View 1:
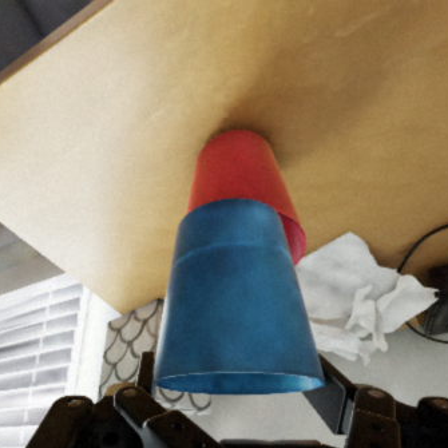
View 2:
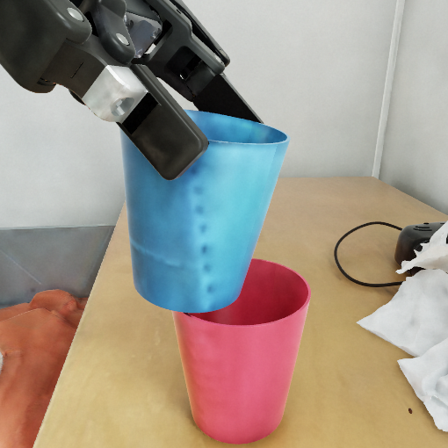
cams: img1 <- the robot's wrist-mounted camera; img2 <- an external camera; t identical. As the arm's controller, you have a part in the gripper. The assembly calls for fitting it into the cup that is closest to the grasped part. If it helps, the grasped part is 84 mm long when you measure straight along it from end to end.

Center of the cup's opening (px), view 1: (240, 256)
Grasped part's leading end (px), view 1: (227, 232)
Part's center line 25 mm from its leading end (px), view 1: (229, 273)
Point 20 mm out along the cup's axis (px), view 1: (242, 282)
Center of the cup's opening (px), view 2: (239, 286)
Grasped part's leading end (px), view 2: (188, 282)
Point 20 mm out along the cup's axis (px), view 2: (240, 253)
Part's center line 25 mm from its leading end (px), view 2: (193, 240)
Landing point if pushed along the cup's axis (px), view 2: (188, 289)
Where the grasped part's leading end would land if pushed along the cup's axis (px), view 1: (227, 227)
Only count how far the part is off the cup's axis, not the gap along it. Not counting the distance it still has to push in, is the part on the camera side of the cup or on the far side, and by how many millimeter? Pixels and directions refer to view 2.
On the camera side, 2.3 mm.
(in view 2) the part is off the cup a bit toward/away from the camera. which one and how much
toward, 2.3 mm
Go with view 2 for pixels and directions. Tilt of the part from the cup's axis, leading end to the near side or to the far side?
Far side
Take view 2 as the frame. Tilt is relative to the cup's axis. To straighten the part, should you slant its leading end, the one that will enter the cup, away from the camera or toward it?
toward
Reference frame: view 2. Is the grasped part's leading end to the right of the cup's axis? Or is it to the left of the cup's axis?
Left
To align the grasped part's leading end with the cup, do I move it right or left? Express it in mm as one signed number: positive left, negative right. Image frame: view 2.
-27.6
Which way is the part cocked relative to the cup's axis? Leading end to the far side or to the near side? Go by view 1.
Near side
